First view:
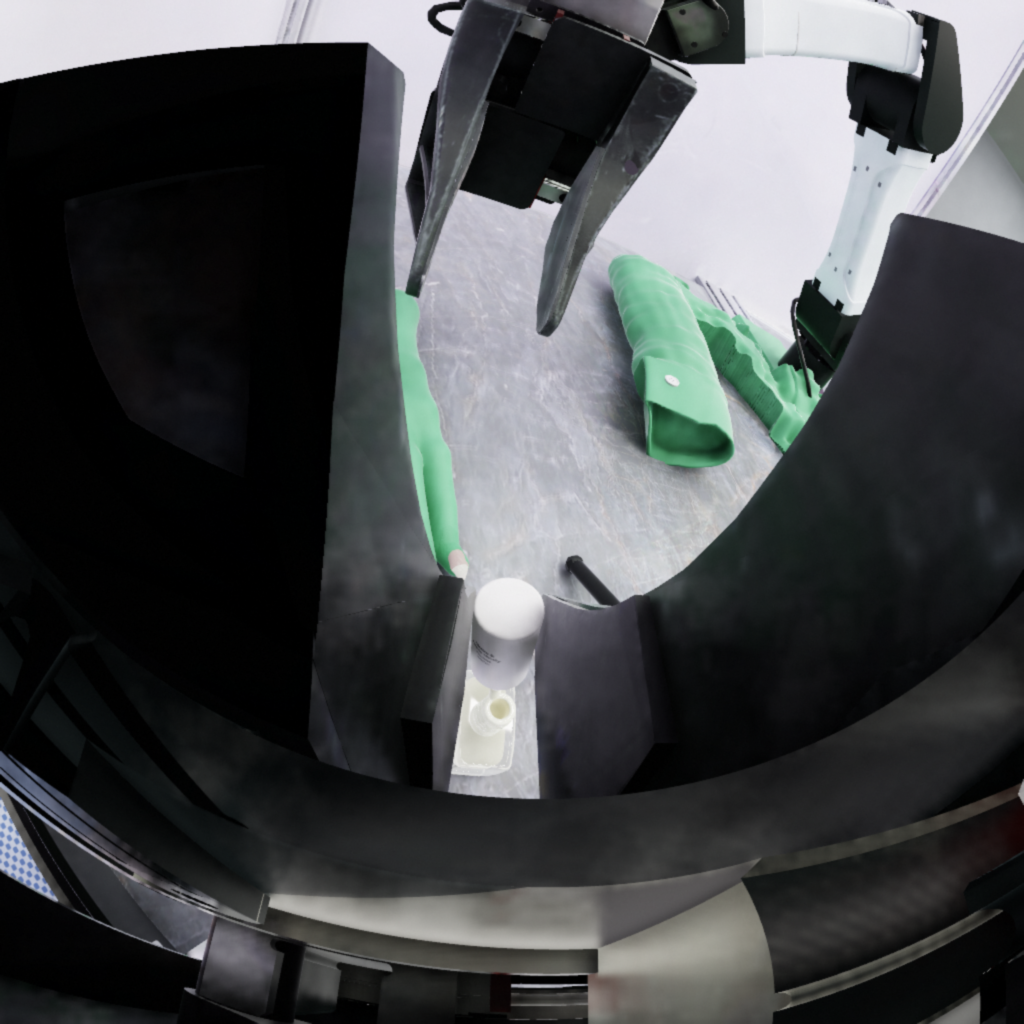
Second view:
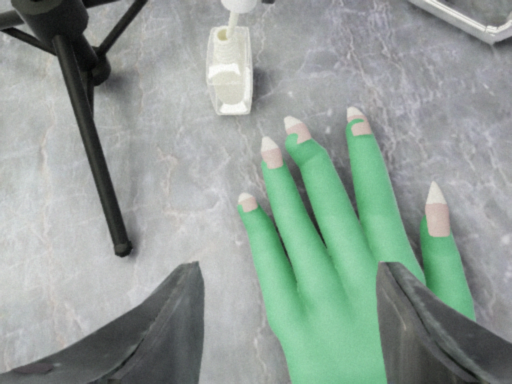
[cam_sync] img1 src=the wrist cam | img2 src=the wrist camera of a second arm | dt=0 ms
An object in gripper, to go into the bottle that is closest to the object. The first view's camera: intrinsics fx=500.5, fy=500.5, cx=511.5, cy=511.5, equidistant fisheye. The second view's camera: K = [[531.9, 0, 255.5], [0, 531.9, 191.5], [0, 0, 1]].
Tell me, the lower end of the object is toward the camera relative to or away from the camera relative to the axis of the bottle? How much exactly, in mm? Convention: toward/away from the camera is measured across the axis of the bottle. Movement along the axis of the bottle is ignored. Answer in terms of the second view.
4 mm toward

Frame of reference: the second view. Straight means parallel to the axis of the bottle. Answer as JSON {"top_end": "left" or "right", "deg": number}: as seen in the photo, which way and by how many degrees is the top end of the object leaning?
{"top_end": "right", "deg": 16}

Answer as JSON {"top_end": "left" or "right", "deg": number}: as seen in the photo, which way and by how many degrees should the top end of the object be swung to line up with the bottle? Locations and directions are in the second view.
{"top_end": "left", "deg": 16}

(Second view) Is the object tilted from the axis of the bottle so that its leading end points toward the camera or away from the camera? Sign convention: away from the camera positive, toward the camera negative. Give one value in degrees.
5

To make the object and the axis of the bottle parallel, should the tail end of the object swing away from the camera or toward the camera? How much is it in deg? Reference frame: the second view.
5° away
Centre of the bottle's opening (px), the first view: (500, 708)
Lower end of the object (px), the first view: (494, 696)
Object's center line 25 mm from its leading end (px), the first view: (499, 666)
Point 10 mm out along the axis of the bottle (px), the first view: (511, 699)
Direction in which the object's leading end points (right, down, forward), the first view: [-0.09, 0.65, 0.76]
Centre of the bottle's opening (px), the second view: (224, 34)
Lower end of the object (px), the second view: (229, 37)
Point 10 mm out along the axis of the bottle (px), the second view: (220, 20)
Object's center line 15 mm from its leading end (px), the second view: (234, 16)
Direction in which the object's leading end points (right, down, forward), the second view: [-0.19, 0.34, 0.92]
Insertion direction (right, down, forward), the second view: [0.09, 0.37, 0.92]
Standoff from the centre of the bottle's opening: 2 mm
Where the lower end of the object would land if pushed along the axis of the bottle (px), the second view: (229, 39)
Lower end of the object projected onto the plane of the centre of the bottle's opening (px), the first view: (492, 698)

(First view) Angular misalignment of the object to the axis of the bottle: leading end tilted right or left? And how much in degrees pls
16° right
